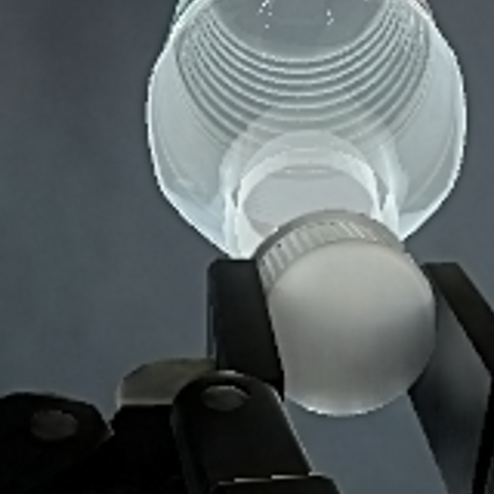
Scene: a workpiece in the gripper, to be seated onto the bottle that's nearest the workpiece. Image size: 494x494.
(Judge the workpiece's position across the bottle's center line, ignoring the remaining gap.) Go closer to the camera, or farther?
Closer.
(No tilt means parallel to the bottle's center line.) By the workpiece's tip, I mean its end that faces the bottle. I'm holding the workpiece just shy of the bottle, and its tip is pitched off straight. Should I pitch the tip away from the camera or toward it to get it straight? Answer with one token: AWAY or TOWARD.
TOWARD
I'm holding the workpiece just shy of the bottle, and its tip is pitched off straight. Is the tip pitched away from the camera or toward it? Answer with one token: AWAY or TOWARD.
AWAY
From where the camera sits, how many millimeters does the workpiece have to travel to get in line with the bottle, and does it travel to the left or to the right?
3 mm, to the left
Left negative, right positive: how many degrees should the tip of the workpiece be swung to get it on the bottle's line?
10°
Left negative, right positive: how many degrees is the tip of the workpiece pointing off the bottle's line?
-10°
